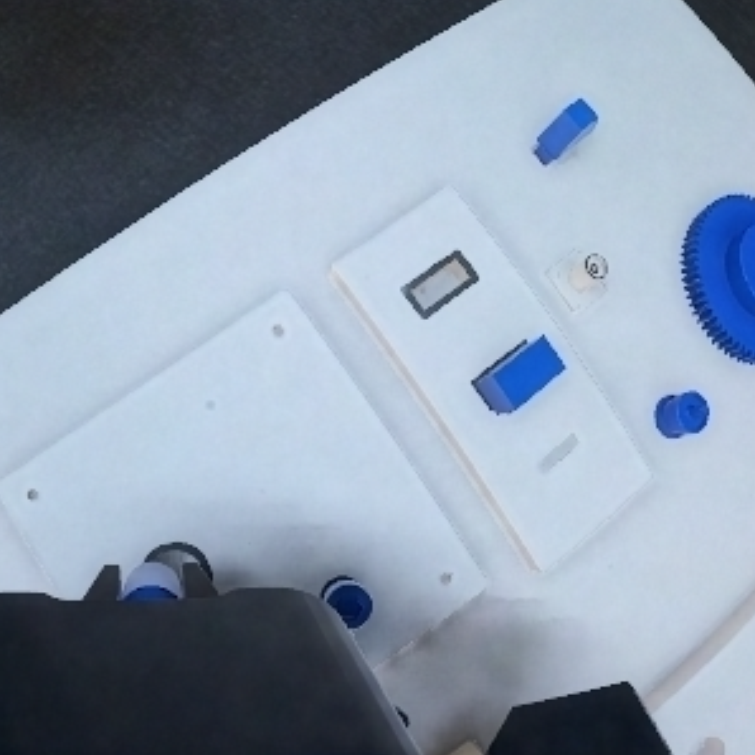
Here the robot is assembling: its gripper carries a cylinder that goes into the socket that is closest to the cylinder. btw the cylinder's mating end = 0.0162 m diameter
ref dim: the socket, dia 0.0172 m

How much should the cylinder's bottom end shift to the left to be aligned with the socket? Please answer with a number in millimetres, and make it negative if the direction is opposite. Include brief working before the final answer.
Leading end at (152, 588), socket at (175, 579)
Gap along the axis ≈ 4.4 mm
Pushed straight in, it lands at (154, 586)
Its miss has a component of 20.6 px to the left
Scale that way ≈ 3.35 px/mm
Offset = 20.6 / 3.35 = 6.1 mm
=> -6.1

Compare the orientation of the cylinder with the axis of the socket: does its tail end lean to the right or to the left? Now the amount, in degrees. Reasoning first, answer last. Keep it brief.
Leading end at (152, 588)
10 mm back along its center line: (152, 594)
If it were straight, that would be at (147, 593)
The difference has a component of 5.2 px to the right
At about 3.57 px/mm, that's 5.2 / 3.57 = 1.5 mm
Its tail end leans asin(1.5 / 10) = 9° that way, so its leading end points to the left
=> right, 9 degrees
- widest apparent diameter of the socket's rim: 58 px
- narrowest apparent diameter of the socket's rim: 56 px
